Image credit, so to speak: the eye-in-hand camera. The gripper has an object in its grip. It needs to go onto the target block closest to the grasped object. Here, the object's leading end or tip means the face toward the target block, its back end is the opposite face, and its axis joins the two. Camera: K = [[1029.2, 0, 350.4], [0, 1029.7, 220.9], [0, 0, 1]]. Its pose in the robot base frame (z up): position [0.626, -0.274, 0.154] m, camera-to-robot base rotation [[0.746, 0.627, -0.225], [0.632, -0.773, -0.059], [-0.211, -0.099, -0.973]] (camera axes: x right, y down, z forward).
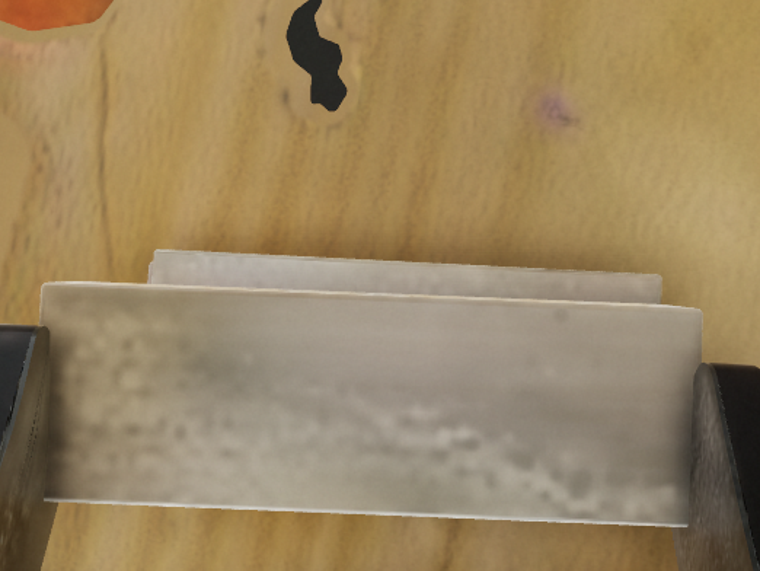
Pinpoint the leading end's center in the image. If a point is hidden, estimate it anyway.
(365, 390)
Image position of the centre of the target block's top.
(389, 345)
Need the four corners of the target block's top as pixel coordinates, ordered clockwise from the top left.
(151, 246), (665, 271), (658, 458), (137, 413)
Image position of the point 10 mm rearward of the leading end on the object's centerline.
(367, 400)
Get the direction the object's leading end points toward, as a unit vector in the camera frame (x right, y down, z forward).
[0.00, 0.05, 1.00]
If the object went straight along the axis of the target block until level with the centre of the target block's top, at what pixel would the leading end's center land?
(390, 382)
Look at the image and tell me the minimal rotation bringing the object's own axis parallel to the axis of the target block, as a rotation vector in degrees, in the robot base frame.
[5, -11, 0]
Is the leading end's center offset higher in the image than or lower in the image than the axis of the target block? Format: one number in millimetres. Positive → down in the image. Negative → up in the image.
+5
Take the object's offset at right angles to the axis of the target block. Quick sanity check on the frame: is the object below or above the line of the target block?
Below
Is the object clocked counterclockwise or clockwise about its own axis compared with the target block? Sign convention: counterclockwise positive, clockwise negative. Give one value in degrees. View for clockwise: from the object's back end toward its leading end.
+1
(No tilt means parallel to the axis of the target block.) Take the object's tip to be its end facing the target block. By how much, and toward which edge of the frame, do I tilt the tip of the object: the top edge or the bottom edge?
3° toward the bottom edge
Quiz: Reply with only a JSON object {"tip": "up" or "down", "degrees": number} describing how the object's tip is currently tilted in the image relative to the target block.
{"tip": "up", "degrees": 3}
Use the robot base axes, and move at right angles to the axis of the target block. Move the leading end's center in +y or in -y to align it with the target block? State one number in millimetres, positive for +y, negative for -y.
+4
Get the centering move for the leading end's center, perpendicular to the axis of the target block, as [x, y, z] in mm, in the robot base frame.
[-3.5, 3.9, 0.0]
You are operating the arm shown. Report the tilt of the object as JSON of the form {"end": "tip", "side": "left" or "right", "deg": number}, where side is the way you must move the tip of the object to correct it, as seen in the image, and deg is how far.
{"end": "tip", "side": "right", "deg": 12}
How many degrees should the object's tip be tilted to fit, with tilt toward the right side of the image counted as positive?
12°
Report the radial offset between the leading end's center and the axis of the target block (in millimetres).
5 mm
